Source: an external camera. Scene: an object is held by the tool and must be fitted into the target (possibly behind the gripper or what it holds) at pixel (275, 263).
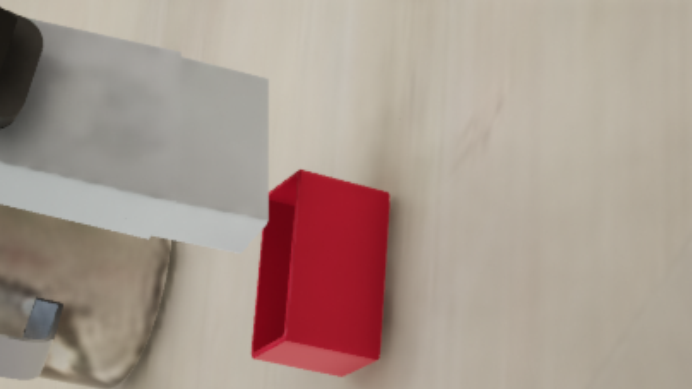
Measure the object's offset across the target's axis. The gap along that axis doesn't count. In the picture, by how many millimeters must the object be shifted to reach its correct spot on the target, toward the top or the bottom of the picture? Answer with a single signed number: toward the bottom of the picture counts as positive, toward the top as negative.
+18.6 mm
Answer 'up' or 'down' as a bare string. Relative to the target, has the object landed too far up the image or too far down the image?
up
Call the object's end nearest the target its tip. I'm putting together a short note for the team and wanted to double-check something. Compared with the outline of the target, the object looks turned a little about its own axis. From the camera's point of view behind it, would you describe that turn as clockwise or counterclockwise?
Counterclockwise
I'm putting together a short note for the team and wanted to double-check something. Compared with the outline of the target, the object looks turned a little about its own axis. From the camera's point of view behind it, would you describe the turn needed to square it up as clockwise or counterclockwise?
Clockwise
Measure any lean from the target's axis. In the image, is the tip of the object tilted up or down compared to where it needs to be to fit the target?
up
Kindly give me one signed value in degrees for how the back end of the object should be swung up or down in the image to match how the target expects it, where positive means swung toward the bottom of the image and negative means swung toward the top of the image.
-2°
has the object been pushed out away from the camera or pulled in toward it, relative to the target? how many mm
pushed out away from the camera, 2.0 mm
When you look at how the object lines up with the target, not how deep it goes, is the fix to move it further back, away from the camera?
No
